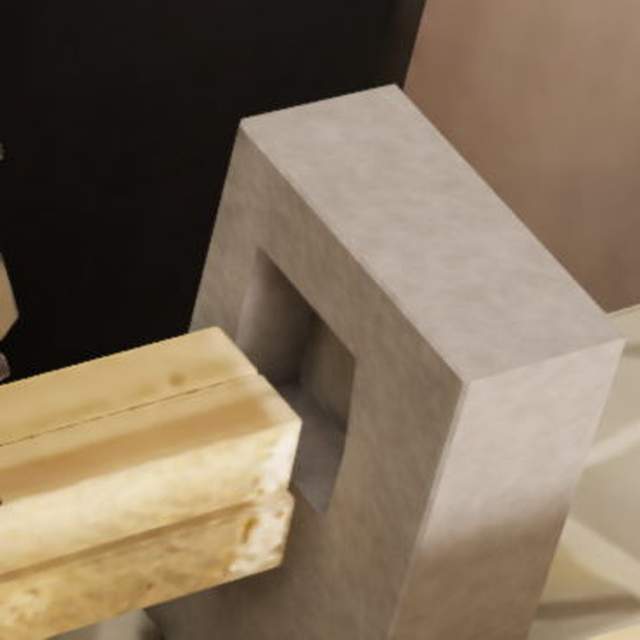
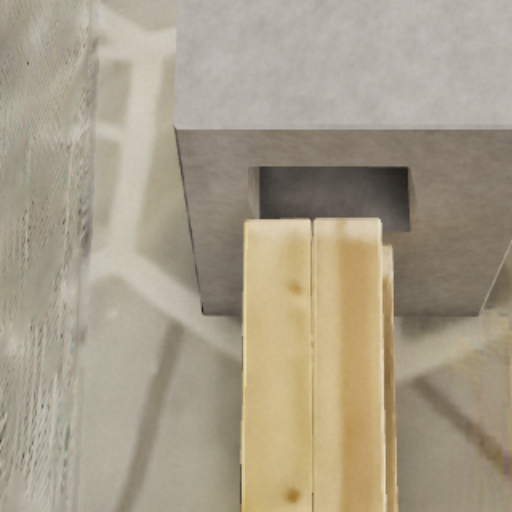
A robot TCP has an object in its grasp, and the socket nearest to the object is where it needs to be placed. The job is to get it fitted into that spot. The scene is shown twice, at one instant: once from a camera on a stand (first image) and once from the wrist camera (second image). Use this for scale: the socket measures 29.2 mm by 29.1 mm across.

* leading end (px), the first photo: [252, 443]
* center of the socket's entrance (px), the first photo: [291, 382]
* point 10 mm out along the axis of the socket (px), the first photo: [233, 398]
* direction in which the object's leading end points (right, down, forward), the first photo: [0.80, -0.22, 0.56]
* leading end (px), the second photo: [320, 242]
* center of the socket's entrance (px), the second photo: [333, 200]
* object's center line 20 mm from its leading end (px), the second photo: [320, 350]
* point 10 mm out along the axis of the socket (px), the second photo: [334, 255]
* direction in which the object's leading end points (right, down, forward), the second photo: [0.01, -0.92, 0.39]
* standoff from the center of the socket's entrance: 2.7 mm
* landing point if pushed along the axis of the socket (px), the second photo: [320, 228]
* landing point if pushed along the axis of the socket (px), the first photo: [267, 439]

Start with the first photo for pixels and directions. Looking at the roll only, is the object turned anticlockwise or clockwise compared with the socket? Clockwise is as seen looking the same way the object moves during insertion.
anticlockwise

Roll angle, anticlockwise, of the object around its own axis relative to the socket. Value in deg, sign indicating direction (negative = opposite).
3

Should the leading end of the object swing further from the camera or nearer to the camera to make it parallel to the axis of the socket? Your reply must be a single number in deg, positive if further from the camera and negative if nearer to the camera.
1

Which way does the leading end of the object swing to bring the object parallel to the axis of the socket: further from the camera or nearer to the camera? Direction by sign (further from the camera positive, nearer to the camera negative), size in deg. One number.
1

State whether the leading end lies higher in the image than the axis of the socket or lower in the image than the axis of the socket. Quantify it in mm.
7.0 mm lower

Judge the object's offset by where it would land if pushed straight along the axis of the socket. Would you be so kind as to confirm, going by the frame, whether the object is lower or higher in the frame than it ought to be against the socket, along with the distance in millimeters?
Lower, 7.0 mm

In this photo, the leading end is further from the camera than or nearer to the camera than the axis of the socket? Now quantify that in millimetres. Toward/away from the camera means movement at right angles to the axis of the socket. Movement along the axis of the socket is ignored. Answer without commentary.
10.8 mm further

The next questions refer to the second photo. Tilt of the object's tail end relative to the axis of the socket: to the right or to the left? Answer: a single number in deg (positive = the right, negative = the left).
0

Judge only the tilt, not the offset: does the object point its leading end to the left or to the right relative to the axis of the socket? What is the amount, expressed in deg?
0 deg
